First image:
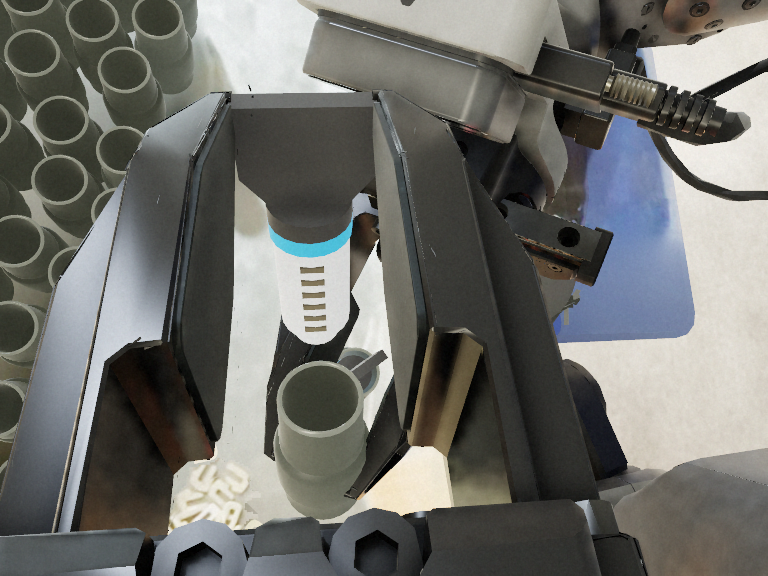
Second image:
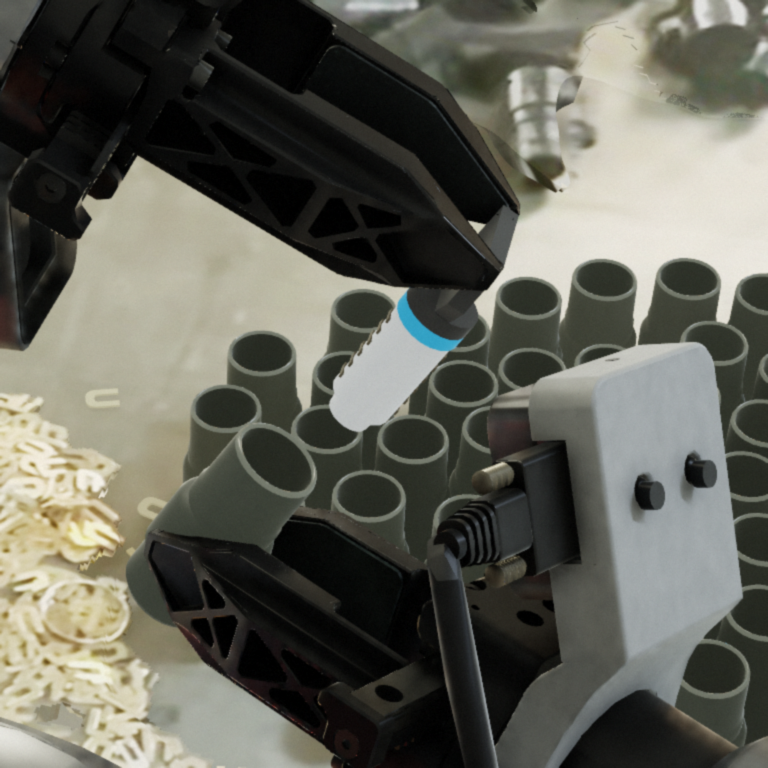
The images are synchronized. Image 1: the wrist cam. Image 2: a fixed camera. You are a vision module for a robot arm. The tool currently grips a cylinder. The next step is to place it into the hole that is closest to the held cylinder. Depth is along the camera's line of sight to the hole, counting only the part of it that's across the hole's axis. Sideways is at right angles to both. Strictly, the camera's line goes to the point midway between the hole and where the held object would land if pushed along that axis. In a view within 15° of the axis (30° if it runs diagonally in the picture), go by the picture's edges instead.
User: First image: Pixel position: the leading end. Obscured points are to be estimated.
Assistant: [316, 326]
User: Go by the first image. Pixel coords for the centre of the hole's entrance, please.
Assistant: [320, 395]
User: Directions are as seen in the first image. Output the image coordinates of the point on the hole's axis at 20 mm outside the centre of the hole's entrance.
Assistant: [317, 348]
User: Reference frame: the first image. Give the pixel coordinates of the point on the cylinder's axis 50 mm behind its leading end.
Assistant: [305, 142]
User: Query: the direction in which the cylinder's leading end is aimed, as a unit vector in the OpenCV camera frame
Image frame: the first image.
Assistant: [-0.04, 0.65, 0.76]
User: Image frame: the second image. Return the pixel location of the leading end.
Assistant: [348, 413]
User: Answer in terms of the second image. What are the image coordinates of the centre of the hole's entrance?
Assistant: [278, 458]
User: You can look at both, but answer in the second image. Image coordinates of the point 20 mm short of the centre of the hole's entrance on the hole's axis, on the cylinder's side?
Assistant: [326, 400]
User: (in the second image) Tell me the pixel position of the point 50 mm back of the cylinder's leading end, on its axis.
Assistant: [481, 261]
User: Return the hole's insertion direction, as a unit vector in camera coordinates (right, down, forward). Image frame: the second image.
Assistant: [-0.54, 0.64, 0.55]
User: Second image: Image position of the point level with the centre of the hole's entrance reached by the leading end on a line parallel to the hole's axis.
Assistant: [299, 471]
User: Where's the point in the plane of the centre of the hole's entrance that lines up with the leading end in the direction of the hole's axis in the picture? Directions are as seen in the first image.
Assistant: [319, 375]
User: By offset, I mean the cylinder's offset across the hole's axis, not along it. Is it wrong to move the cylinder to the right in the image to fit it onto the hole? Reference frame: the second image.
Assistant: Yes
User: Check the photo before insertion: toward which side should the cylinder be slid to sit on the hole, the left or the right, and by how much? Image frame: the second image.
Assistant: The left, 5.5 mm
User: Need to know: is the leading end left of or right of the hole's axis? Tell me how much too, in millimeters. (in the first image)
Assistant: 0.0 mm
